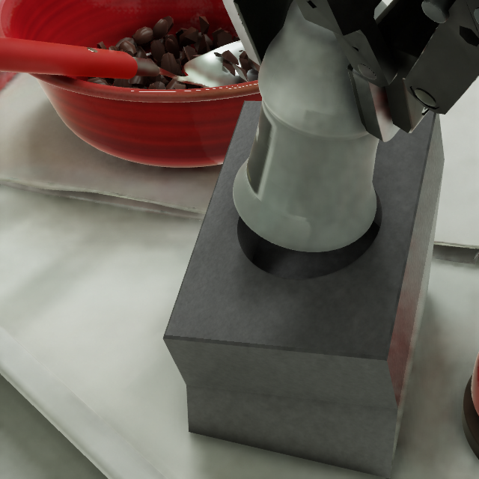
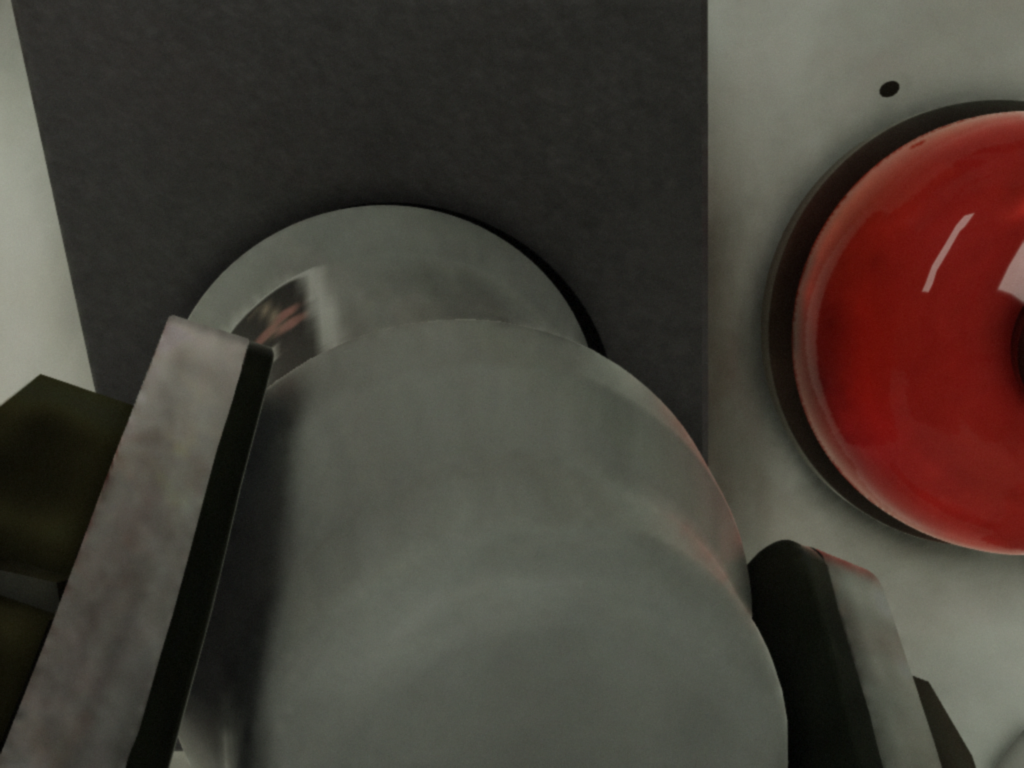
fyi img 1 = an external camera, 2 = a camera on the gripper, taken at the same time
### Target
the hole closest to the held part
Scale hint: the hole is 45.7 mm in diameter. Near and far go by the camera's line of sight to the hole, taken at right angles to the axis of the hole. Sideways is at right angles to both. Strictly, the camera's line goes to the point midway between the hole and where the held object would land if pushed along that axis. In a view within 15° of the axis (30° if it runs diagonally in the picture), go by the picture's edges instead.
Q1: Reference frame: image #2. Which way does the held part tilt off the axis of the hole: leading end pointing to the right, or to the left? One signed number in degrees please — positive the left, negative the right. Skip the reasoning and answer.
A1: 11.8
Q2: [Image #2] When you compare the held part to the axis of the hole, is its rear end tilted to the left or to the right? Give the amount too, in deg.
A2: right, 11.8°
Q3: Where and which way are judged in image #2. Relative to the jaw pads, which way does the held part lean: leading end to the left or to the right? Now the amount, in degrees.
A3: left, 0.3°
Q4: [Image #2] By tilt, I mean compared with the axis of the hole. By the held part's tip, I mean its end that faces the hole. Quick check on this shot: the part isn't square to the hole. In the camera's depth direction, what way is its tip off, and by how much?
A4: Away from the camera, 14.9°
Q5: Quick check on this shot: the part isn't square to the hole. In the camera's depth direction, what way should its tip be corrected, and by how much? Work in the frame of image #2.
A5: Toward the camera, 14.9°
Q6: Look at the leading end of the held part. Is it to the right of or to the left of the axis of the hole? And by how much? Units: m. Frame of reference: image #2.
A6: left, 0.001 m
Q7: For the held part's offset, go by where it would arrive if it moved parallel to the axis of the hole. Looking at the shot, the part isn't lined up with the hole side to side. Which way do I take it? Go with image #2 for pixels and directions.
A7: Right
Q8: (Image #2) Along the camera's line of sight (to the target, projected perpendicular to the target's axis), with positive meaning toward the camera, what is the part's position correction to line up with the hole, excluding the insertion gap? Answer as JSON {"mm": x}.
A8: {"mm": -1}
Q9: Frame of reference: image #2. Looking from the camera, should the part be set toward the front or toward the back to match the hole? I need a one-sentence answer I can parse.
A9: It should be set toward the back.
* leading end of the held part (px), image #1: (304, 199)
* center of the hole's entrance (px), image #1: (308, 219)
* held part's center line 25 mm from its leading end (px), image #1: (316, 139)
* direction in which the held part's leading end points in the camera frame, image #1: [-0.10, 0.67, 0.73]
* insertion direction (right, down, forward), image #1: [0.22, 0.62, 0.76]
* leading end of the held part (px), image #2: (384, 420)
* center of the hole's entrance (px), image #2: (403, 407)
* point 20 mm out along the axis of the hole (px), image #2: (368, 496)
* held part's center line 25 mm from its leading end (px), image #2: (415, 501)
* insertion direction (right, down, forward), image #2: [0.09, -0.40, 0.91]
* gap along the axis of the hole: 0.007 m
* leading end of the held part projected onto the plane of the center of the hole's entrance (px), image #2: (396, 391)
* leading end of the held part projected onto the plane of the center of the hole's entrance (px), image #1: (308, 214)
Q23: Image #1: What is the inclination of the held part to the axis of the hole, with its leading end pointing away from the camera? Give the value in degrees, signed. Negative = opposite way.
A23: -0.3
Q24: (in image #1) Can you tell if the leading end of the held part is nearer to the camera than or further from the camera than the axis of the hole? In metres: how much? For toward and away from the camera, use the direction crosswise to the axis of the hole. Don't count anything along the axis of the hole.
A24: further, 0.002 m
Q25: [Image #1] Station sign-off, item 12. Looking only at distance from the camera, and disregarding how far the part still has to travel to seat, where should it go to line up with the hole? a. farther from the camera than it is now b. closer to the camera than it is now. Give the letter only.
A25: b
